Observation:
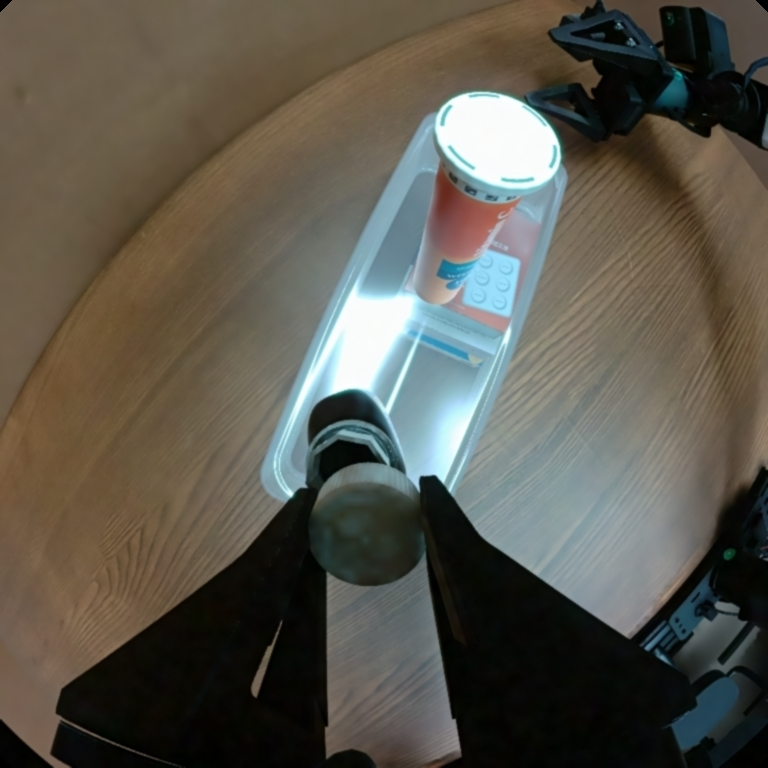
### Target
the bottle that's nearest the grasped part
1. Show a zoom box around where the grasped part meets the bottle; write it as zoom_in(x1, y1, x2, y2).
zoom_in(290, 390, 500, 600)
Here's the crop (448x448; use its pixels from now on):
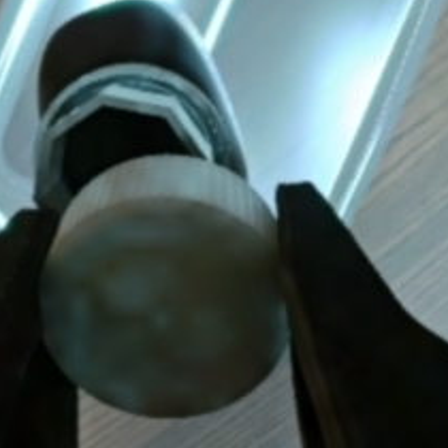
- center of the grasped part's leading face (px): (169, 263)
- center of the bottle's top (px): (120, 184)
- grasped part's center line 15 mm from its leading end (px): (164, 317)
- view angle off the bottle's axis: 14°
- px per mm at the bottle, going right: 7.6
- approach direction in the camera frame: [0.01, 0.03, 1.00]
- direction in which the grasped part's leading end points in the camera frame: [0.01, -0.07, 1.00]
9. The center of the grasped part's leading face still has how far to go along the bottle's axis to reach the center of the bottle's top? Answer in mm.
Can't tell exactly when looking along the axis: about 0 to 6 mm. A look from the side would help.
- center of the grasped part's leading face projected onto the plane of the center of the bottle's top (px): (171, 254)
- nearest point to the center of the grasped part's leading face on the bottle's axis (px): (117, 190)
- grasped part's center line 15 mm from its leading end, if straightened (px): (163, 305)
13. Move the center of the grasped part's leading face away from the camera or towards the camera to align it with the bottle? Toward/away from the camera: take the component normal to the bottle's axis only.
towards
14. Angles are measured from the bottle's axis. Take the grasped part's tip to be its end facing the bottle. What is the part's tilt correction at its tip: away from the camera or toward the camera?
The tip needs 6° away from the camera.
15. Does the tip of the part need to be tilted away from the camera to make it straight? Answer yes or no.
yes
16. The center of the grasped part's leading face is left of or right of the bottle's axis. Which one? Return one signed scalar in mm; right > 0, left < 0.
9
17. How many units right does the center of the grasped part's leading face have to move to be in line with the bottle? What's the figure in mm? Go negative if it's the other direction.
-9
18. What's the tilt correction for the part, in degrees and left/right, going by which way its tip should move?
2° right
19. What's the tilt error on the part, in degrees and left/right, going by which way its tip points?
2° left
